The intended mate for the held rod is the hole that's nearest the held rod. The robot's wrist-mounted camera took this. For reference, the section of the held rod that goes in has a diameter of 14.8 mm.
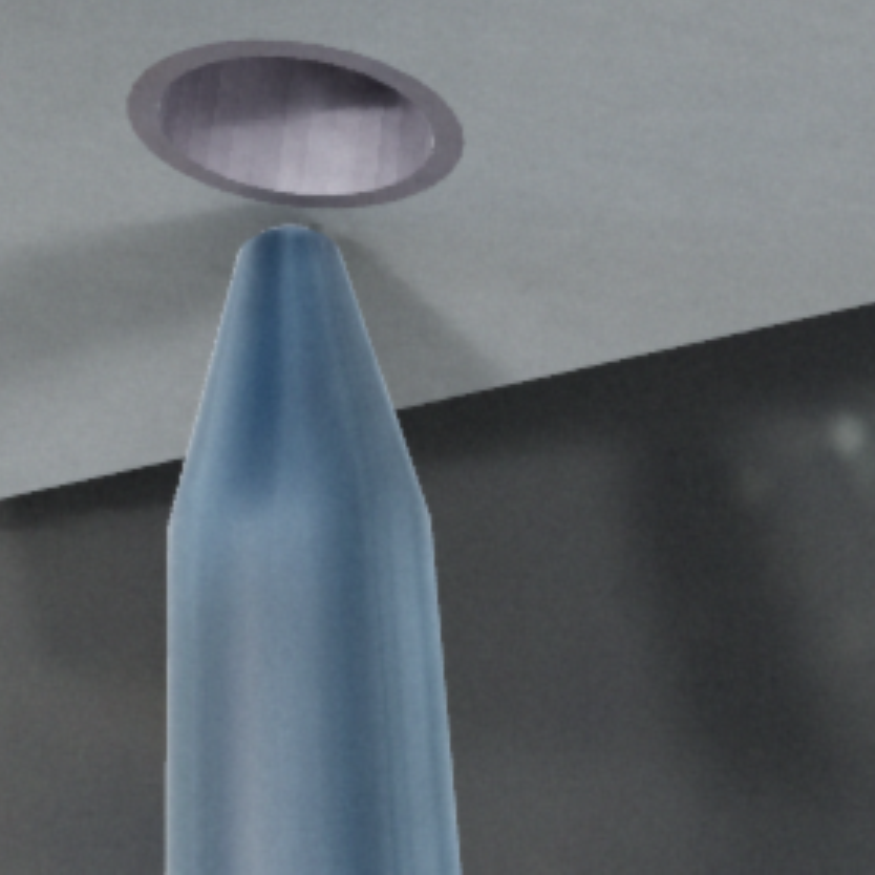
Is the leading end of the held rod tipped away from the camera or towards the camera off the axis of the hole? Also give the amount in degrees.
away, 9 deg
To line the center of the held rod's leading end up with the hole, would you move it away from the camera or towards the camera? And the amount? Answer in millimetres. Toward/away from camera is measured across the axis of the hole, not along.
towards, 11.4 mm
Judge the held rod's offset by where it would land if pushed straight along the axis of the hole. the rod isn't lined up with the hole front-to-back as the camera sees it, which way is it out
back, away from the camera
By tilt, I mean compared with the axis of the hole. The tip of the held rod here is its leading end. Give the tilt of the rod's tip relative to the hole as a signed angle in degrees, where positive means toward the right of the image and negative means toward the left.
-8°
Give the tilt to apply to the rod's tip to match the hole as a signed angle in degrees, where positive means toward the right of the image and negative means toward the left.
+8°
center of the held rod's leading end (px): (288, 244)
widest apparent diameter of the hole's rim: 278 px
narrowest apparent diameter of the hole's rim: 134 px
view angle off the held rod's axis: 56 deg
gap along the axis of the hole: 1.9 mm
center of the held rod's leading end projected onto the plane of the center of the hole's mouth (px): (292, 216)
